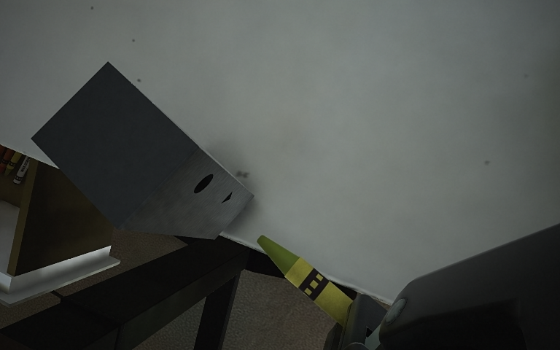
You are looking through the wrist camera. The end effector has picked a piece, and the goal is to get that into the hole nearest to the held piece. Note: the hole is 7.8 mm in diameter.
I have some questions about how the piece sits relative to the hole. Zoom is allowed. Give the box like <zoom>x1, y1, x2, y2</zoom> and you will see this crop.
<zoom>180, 150, 360, 330</zoom>
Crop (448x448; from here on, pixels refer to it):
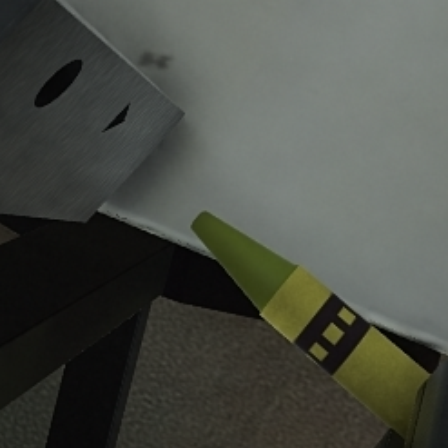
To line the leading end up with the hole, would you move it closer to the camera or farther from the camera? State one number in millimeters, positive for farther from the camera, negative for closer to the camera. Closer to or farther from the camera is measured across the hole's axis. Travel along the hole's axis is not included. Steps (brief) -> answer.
Leading end at x=197, y=218, hole at x=58, y=83
Gap along the axis ≈ 22.4 mm
Pushed straight in, it lands at x=73, y=100
Its miss has a component of 21.9 px farther from the camera
Scale that way ≈ 2.35 px/mm
Offset = 21.9 / 2.35 = 9.3 mm
=> -9.3
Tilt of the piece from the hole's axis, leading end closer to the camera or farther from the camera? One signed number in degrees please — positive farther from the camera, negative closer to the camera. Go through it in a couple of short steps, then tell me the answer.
If it were straight, the piece would be seen about 83° from end-on
It's seen about 82° from end-on
Its back end leans 83 - 82 = 1° closer to the camera, so its leading end points farther from the camera
=> +1
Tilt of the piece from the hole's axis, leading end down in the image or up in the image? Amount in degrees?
Down, 3°
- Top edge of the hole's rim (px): x=81, y=60
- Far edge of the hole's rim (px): x=65, y=90
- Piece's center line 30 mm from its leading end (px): x=385, y=379
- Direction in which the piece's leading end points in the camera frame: [-0.76, -0.61, 0.20]
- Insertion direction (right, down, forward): [-0.73, -0.66, 0.19]
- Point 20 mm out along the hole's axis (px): x=176, y=196
